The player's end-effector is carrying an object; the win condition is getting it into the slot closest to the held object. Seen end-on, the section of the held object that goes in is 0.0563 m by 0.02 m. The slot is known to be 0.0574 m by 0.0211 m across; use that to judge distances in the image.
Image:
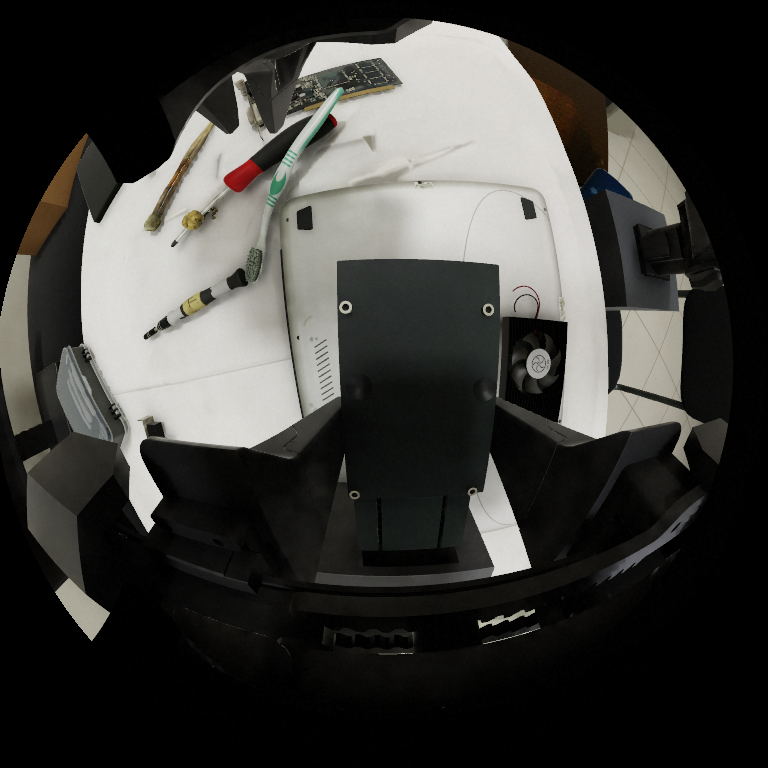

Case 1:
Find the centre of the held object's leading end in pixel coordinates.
(409, 537)

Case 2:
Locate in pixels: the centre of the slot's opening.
(408, 553)

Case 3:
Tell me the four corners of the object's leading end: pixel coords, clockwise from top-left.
(361, 526), (453, 523), (460, 545), (358, 550)

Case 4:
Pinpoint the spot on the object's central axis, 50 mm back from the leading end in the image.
(412, 464)

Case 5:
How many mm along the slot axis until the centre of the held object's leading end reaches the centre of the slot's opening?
12.4 mm

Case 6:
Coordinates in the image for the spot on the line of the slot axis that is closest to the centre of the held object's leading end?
(409, 539)

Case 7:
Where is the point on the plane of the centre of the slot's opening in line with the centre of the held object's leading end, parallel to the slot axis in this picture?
(408, 551)

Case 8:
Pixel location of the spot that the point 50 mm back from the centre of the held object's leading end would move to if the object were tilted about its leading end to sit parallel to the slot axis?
(414, 464)

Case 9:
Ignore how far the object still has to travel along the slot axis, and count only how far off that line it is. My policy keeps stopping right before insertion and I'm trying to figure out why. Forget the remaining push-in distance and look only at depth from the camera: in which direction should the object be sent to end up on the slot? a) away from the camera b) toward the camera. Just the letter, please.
b
